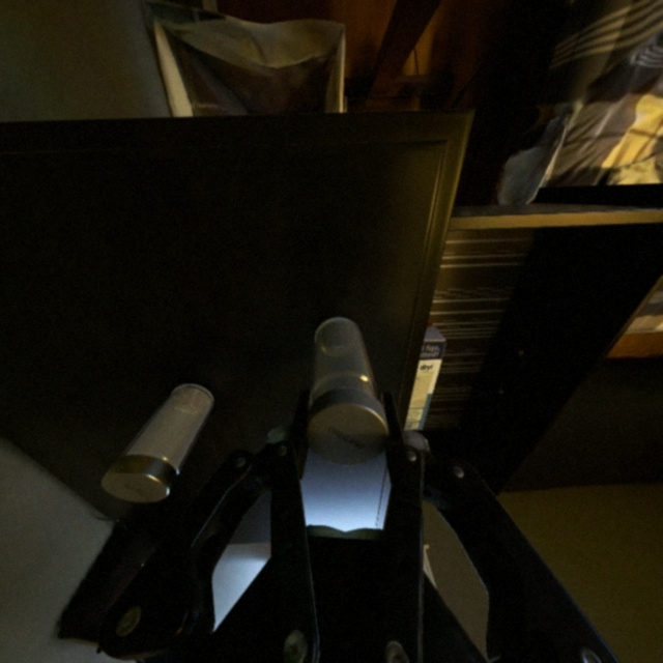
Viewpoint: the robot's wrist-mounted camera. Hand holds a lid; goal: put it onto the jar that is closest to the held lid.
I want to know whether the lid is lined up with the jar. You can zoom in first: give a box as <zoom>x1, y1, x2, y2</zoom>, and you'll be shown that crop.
<zoom>300, 340, 410, 450</zoom>
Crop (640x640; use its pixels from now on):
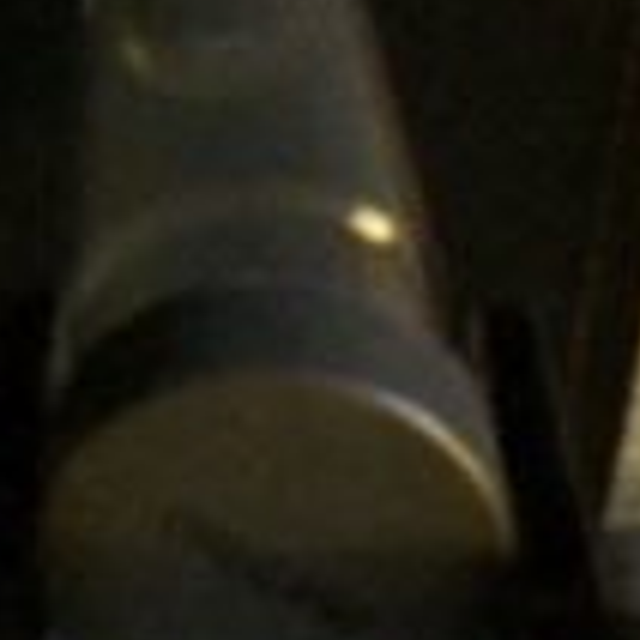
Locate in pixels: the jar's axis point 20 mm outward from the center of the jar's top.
[272, 504]
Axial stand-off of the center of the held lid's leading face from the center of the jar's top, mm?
14.6 mm
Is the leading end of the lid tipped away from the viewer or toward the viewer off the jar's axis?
away
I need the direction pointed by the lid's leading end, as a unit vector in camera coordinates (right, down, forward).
[0.06, -0.38, 0.92]
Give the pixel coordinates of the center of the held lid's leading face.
[268, 459]
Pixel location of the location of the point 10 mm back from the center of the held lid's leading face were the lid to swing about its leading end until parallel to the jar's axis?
[277, 549]
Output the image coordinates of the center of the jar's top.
[255, 345]
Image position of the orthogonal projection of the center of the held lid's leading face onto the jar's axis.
[267, 457]
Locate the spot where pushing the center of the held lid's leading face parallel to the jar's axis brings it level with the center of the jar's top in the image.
[256, 347]
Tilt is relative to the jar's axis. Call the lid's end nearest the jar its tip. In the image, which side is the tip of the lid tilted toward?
Right
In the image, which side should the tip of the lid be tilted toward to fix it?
Left
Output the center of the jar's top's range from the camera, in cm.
15.0 cm
